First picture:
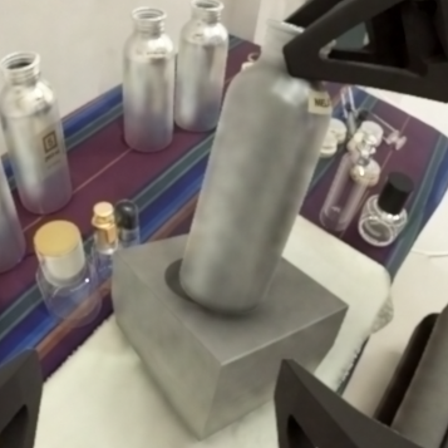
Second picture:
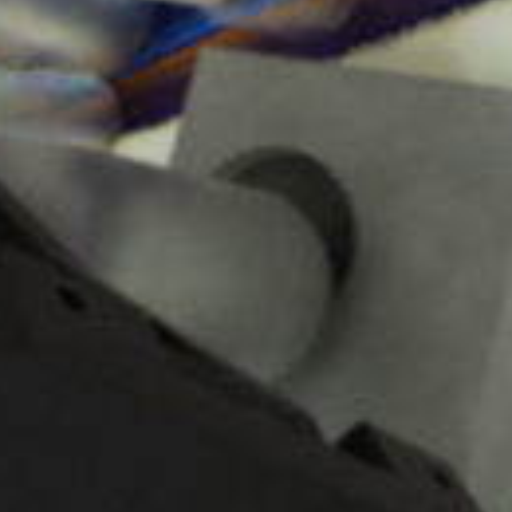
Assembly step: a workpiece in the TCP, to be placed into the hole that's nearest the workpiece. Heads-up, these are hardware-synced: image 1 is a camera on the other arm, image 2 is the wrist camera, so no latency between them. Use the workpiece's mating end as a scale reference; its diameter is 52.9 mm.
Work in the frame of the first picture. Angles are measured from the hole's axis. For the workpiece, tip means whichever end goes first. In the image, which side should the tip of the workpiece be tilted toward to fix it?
Right
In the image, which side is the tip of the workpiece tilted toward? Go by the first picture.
Left
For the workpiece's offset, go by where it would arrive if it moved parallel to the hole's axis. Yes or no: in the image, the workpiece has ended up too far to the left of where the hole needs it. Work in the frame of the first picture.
No
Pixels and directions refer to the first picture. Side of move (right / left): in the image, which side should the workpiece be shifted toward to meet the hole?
Left
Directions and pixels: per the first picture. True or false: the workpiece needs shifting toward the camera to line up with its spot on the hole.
False
